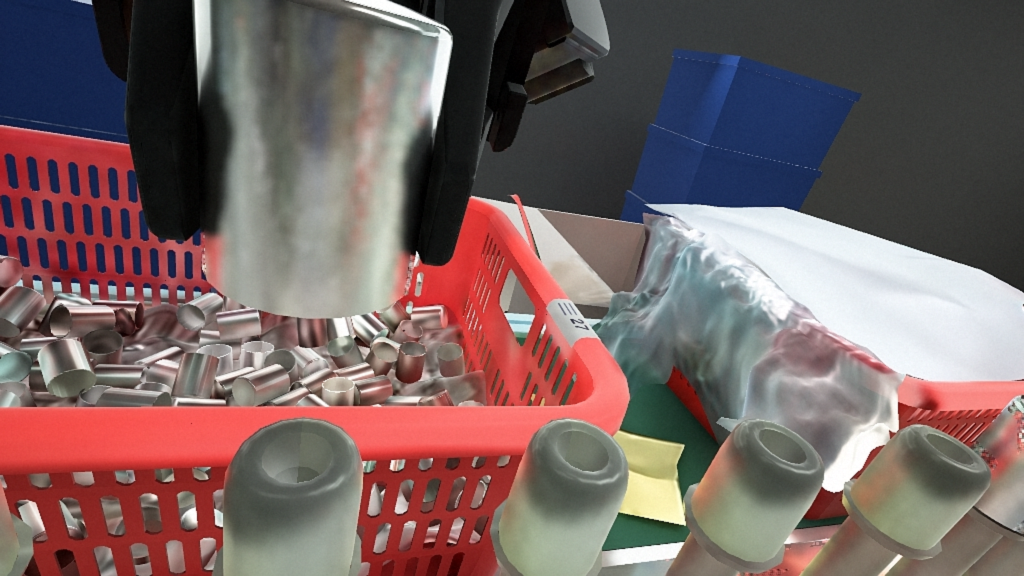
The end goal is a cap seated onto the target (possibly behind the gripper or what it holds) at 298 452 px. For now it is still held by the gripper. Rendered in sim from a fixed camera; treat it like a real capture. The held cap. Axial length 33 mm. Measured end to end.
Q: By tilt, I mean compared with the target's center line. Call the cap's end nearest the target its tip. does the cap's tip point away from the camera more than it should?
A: yes
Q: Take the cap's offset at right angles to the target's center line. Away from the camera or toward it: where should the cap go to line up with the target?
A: Toward it
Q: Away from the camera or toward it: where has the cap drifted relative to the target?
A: Away from it
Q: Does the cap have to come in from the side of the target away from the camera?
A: Yes
